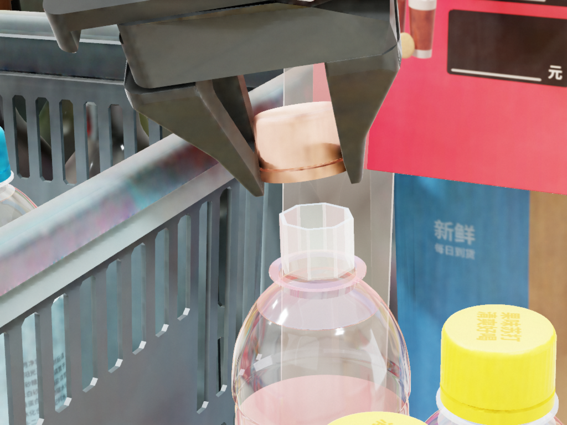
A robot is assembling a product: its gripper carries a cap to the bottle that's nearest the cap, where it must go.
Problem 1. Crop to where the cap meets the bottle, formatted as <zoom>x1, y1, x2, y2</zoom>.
<zoom>220, 70, 410, 260</zoom>
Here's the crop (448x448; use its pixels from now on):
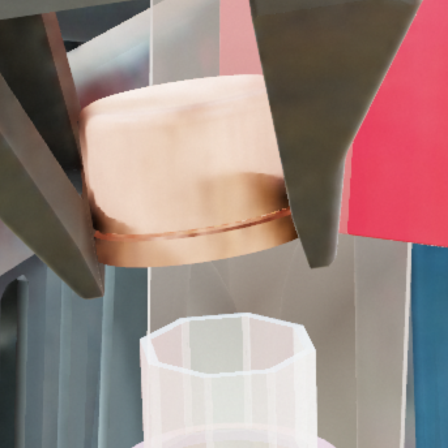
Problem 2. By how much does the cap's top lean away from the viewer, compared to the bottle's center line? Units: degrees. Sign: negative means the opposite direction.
9
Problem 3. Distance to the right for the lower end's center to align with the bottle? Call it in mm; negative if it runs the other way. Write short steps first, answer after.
Lower end at (203, 241), bottle at (227, 344)
Gap along the axis ≈ 12.5 mm
Pushed straight on, it lands at (206, 327)
Its miss has a component of 19.9 px to the left
Scale that way ≈ 7.35 px/mm
Offset = 19.9 / 7.35 = 2.7 mm
Answer: 2.7
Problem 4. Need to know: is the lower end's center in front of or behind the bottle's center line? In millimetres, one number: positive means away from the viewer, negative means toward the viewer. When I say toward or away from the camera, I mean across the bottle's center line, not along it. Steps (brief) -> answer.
Lower end at (203, 241), bottle at (227, 344)
Gap along the axis ≈ 12.5 mm
Pushed straight on, it lands at (206, 327)
Its miss has a component of 18.2 px away from the viewer
Scale that way ≈ 2.68 px/mm
Offset = 18.2 / 2.68 = 6.8 mm
Answer: 6.8
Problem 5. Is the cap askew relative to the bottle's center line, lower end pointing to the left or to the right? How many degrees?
right, 7 deg
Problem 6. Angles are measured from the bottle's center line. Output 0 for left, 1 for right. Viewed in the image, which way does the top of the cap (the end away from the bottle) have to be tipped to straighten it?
1
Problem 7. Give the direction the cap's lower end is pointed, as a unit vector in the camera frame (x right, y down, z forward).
[0.15, 0.97, 0.21]
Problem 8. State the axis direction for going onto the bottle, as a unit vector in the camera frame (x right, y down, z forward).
[0.04, 0.93, 0.37]
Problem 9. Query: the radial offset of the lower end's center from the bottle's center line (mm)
7.3 mm
